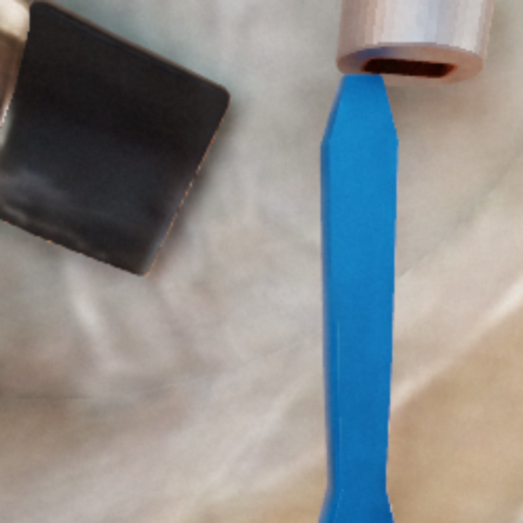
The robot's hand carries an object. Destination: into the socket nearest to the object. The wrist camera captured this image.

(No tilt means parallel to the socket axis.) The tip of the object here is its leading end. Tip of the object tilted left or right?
Left
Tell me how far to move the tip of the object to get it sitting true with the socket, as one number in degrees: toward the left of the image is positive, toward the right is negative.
-7°
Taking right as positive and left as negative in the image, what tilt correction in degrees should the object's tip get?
7°
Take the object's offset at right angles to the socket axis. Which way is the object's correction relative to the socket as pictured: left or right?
Right
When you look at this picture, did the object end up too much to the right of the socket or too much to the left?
left
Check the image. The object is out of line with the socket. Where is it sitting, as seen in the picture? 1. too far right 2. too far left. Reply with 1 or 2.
2
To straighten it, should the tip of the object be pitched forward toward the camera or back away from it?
The tip should be pitched forward toward the camera.
